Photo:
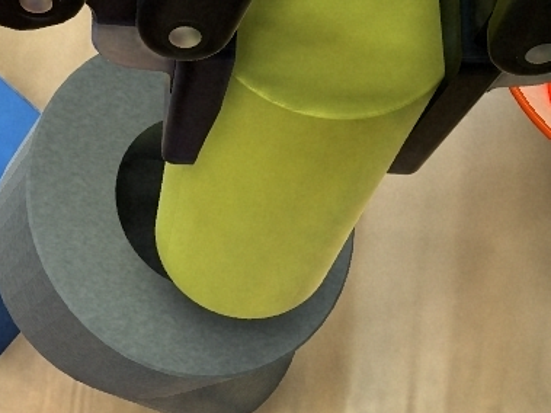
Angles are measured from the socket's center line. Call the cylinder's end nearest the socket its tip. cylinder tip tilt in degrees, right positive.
16
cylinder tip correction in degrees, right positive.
-16
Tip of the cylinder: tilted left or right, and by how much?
Right by 16°
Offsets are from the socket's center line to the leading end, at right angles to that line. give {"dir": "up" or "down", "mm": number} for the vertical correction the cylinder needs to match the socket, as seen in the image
{"dir": "up", "mm": 9}
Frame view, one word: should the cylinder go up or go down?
up
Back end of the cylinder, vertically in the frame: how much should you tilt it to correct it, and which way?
11°, down
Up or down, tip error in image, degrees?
Down 11°
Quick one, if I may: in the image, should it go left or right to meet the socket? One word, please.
left
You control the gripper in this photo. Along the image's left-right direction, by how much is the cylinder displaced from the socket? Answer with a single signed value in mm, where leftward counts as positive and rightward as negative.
-7 mm
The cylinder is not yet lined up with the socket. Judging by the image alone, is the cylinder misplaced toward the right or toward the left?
Toward the right
